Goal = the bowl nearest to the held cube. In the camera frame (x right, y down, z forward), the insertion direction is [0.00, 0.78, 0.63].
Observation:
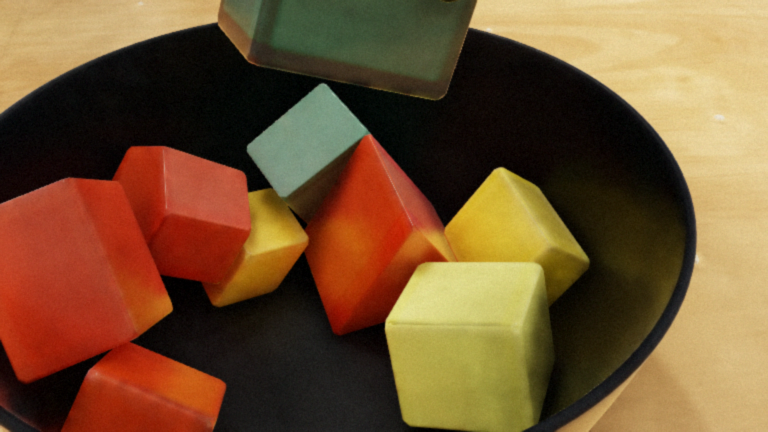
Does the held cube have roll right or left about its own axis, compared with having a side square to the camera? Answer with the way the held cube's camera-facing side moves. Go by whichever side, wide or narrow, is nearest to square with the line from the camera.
right
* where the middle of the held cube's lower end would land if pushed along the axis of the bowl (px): [335, 184]
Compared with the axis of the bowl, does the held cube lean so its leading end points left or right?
left
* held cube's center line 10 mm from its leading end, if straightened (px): [327, 15]
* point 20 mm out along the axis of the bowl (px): [310, 81]
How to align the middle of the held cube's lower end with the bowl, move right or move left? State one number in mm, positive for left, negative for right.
4.1
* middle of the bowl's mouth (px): [315, 157]
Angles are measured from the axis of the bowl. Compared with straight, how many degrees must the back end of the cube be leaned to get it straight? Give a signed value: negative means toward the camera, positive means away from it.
-14°
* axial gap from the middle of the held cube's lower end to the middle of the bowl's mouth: 29.9 mm
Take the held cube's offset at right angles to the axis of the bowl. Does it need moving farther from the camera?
Yes.
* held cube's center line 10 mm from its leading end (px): [343, 13]
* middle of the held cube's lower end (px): [329, 63]
